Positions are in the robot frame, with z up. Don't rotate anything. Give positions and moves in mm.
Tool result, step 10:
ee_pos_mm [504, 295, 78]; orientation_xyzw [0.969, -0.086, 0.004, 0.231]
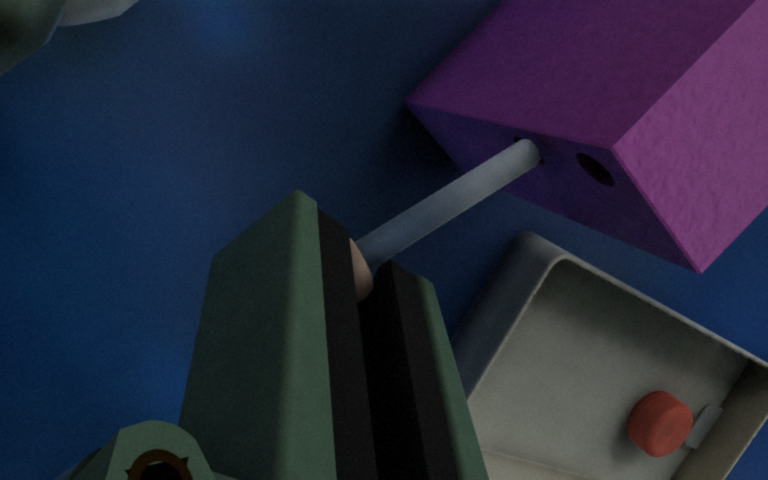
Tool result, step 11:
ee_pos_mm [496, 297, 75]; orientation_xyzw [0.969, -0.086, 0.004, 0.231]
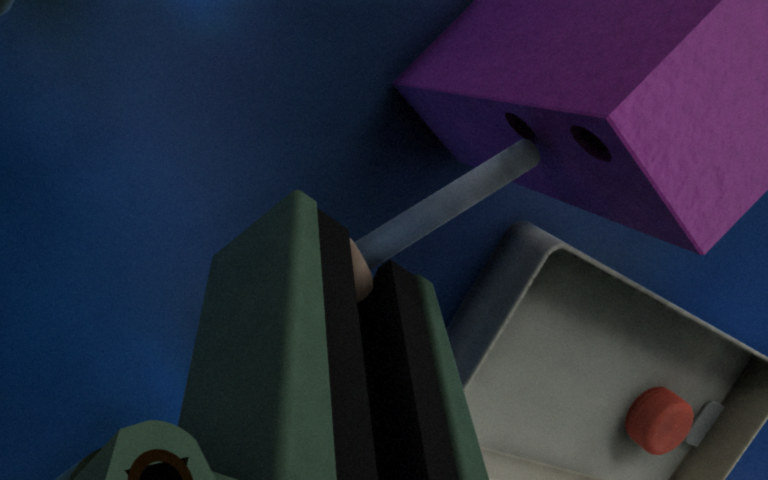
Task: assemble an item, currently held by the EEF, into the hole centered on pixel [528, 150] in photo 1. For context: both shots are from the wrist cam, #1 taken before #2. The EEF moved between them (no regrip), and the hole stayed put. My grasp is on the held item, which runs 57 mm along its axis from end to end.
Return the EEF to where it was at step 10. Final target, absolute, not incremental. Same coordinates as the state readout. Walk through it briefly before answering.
Now at [496, 297, 75]
Move by [8, -2, 3]
x: 496 + 8 = 504
y: 297 - 2 = 295
z: 75 + 3 = 78
Final answer: [504, 295, 78]
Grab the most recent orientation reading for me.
[0.969, -0.086, 0.004, 0.231]
